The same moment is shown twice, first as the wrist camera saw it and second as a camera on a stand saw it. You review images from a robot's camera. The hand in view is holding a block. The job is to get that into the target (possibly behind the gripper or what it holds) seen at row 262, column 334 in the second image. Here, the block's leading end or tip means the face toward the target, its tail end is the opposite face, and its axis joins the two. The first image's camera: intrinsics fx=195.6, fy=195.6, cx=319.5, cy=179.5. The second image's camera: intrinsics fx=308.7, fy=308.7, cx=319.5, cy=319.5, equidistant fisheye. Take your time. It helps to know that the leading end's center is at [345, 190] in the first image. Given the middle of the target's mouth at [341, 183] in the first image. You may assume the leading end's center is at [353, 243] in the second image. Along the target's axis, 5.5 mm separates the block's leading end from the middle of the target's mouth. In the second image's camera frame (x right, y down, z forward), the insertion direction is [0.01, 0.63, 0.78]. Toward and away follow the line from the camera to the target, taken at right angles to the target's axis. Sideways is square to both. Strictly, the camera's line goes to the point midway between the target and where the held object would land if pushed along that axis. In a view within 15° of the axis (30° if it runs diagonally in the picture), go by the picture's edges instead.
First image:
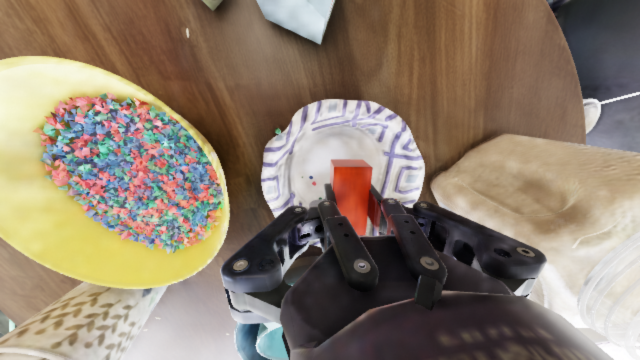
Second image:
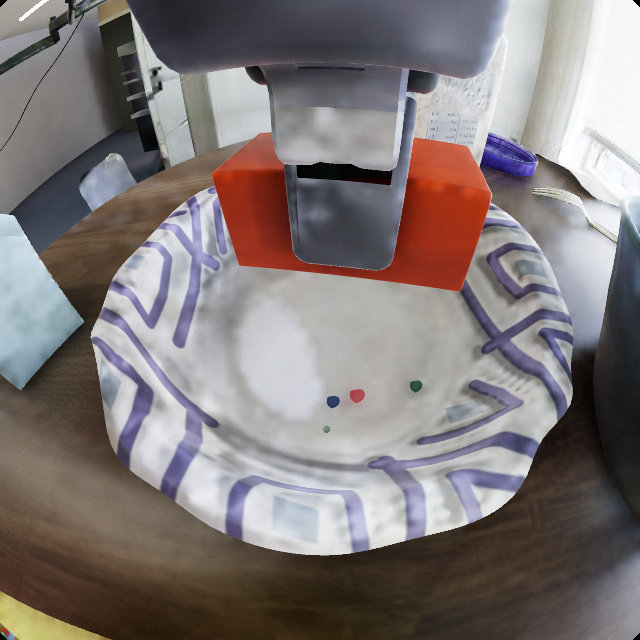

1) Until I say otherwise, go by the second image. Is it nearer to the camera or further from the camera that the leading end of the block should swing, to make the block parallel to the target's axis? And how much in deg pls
0°

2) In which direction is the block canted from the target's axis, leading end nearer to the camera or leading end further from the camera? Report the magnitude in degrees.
0°

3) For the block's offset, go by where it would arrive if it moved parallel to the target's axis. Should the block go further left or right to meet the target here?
left

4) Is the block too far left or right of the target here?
right

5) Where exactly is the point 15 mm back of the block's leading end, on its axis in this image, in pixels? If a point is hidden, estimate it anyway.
[353, 197]

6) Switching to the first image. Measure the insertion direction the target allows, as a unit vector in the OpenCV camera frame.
[-0.06, -0.36, 0.93]

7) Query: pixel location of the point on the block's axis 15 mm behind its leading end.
[348, 196]

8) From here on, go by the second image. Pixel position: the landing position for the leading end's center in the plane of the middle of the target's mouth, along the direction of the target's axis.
[352, 257]

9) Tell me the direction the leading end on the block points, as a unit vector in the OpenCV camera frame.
[0.06, 0.62, 0.78]

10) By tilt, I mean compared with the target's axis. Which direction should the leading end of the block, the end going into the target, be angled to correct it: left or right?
left

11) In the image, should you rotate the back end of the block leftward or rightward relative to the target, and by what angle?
Rightward, 3°

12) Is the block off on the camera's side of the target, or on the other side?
the other side

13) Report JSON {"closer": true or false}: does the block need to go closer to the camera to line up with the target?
{"closer": true}

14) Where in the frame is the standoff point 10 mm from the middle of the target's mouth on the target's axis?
[335, 234]

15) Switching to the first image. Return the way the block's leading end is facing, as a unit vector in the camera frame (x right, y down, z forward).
[-0.05, -0.31, 0.95]

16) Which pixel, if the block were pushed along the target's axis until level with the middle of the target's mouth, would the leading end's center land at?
[344, 188]

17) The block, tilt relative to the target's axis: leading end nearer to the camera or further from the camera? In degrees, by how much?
3° further

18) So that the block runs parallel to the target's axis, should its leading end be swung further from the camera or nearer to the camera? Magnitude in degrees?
3° nearer
